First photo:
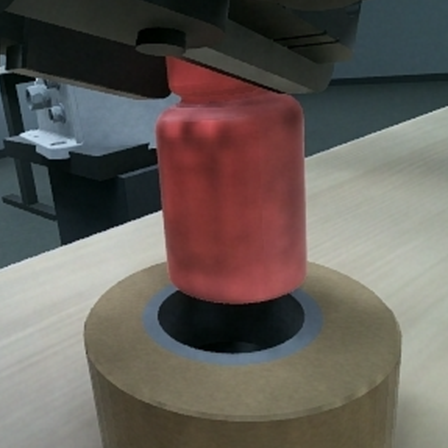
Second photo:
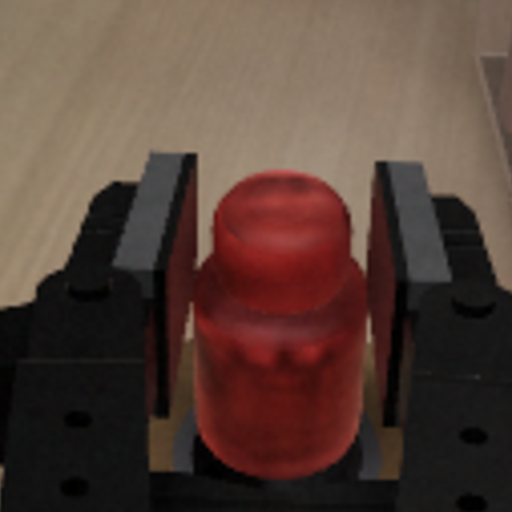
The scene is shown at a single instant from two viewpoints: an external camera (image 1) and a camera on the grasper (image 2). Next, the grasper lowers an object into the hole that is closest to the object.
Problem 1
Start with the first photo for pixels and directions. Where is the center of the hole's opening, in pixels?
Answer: (228, 311)
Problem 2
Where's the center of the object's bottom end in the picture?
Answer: (235, 272)
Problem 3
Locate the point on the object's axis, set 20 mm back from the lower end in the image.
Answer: (229, 184)
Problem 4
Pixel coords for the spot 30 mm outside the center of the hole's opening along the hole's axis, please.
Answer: (220, 178)
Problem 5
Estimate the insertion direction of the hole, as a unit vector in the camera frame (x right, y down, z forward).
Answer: [0.14, 0.94, 0.32]
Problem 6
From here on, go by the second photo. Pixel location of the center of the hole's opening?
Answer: (277, 454)
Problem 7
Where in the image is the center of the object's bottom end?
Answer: (278, 414)
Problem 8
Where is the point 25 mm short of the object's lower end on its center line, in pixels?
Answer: (280, 326)
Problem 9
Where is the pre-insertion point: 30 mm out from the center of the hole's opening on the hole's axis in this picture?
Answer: (280, 354)
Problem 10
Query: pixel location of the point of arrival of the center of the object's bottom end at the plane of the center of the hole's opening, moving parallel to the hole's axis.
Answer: (277, 438)
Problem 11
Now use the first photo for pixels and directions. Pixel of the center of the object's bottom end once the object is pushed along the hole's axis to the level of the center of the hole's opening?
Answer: (236, 304)
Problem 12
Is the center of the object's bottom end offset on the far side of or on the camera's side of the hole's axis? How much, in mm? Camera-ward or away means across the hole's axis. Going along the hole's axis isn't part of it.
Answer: 3.0 mm to the far side
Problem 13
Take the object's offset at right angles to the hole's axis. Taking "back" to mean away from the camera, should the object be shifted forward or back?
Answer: forward
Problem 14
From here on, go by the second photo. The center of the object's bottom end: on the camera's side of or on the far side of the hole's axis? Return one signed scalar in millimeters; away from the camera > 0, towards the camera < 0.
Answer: 3.5
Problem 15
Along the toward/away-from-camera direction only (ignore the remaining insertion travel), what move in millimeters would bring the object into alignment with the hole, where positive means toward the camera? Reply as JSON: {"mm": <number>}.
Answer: {"mm": 3.5}
